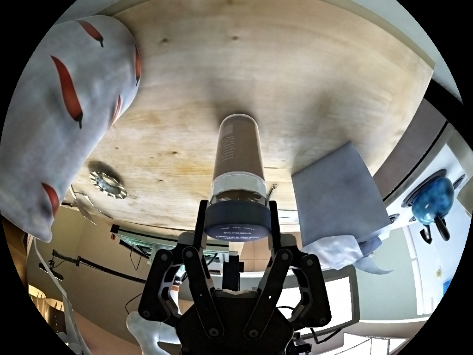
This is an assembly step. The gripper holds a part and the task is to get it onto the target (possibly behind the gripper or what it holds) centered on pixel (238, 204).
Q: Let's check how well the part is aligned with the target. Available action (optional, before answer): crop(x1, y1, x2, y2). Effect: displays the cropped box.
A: crop(170, 140, 290, 260)
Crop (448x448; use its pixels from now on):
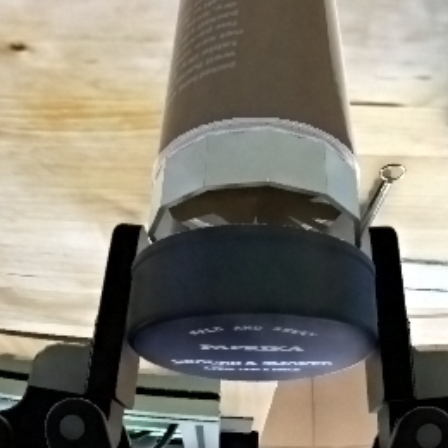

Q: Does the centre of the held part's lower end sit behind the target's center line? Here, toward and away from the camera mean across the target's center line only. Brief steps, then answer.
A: Leading end at [253, 280], target at [255, 242]
Gap along the axis ≈ 6.8 mm
Pushed straight on, it lands at [254, 252]
Its miss has a component of 10.3 px away from the viewer
Scale that way ≈ 2.21 px/mm
Offset = 10.3 / 2.21 = 4.7 mm
Final answer: Yes

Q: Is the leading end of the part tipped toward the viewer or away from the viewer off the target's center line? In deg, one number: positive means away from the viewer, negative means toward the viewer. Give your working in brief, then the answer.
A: If it were straight, the part would be seen about 65° from end-on
It's seen about 67° from end-on
Its rear end leans 67 - 65 = 2° away from the viewer, so its leading end points toward the viewer
Final answer: -2

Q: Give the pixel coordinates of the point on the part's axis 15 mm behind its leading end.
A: [252, 348]

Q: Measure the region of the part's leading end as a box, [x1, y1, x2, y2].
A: [131, 223, 375, 321]

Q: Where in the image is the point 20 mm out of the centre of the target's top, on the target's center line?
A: [253, 331]

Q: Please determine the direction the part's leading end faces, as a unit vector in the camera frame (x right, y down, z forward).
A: [0.02, -0.81, 0.59]

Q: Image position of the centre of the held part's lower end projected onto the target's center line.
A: [254, 271]
